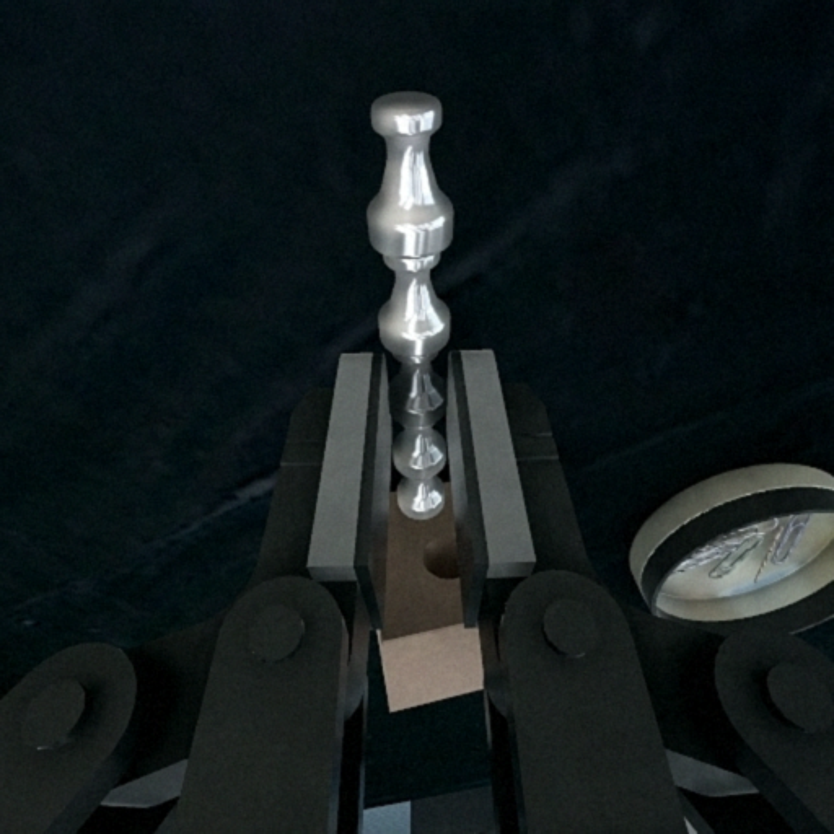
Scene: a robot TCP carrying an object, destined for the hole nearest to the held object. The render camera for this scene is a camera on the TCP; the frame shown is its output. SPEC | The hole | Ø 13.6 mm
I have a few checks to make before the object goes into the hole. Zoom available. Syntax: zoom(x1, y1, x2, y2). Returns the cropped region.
zoom(220, 280, 580, 640)
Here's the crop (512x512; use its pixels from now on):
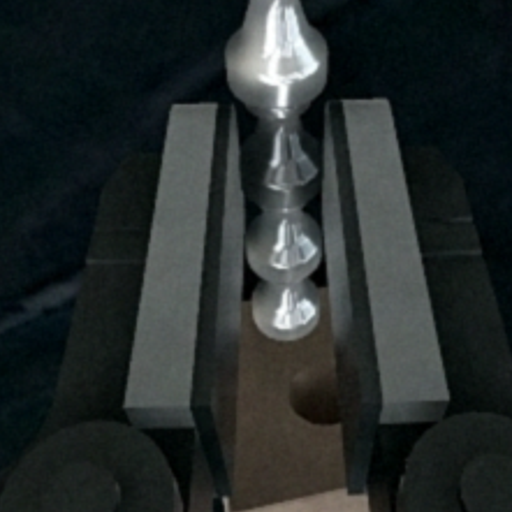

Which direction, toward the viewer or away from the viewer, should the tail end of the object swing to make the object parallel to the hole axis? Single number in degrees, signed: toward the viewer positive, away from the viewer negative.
-12

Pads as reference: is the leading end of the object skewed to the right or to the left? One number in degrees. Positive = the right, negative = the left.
0
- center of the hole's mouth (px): (324, 393)
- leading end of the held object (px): (286, 312)
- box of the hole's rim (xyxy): [287, 364, 361, 425]
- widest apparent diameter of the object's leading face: 66 px
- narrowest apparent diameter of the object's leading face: 57 px
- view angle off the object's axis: 32 deg
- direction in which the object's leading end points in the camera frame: [0.03, 0.67, 0.75]
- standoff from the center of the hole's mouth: 21.4 mm
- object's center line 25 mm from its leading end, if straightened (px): (282, 189)
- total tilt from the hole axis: 12 deg
